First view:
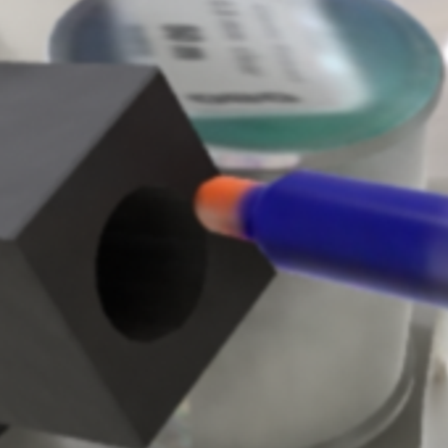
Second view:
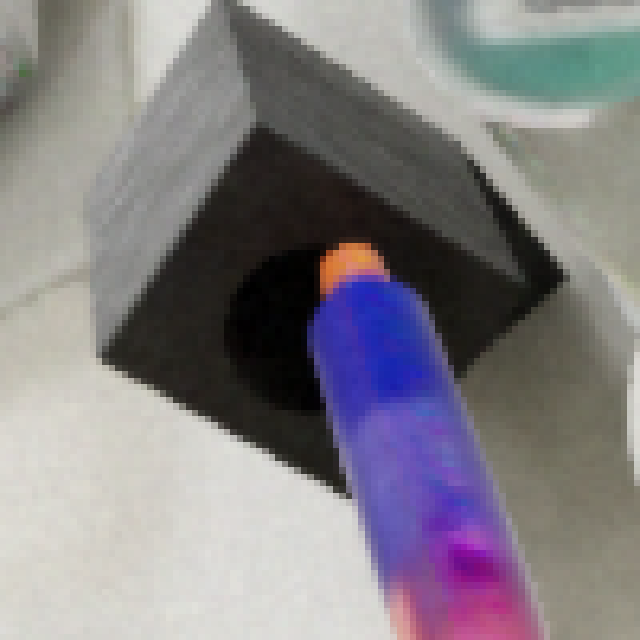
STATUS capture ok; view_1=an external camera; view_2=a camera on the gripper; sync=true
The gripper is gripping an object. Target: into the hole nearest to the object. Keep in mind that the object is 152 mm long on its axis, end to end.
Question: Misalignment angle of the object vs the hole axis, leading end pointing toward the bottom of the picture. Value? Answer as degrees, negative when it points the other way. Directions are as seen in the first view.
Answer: -5
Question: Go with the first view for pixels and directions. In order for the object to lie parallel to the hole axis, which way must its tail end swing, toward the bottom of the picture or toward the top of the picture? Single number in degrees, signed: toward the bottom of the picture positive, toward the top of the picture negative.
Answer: -5
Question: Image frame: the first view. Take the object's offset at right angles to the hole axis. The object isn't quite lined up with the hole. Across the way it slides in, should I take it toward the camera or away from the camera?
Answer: toward
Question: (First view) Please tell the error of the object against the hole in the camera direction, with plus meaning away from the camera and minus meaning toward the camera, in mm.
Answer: +3.8 mm
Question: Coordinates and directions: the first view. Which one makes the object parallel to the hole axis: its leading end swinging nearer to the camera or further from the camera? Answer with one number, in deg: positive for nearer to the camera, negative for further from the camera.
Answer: -1
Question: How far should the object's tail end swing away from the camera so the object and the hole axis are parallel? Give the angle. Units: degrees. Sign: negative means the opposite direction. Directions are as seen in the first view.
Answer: -1
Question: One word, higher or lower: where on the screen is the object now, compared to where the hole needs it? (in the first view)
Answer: higher
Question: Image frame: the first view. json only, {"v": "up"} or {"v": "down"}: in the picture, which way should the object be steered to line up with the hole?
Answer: {"v": "down"}
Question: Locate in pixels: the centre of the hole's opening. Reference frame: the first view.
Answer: (152, 263)
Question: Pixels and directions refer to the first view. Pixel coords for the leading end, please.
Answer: (207, 201)
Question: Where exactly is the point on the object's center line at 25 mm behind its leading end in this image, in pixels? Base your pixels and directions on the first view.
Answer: (404, 243)
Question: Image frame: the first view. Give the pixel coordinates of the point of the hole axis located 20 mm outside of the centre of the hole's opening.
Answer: (304, 280)
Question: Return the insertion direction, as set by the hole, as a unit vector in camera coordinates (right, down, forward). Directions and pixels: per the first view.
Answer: [-0.73, 0.02, 0.68]
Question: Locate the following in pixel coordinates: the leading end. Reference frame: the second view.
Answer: (349, 265)
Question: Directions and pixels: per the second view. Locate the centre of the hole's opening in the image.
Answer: (314, 331)
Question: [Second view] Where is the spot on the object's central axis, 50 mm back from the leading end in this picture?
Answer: (462, 594)
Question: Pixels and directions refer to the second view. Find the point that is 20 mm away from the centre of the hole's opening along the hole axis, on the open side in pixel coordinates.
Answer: (340, 428)
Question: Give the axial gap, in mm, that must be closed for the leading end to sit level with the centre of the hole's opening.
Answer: 3.0 mm
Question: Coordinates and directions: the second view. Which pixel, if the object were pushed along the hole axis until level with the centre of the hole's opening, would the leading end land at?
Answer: (345, 252)
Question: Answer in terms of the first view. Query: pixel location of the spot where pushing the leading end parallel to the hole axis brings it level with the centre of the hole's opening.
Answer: (185, 199)
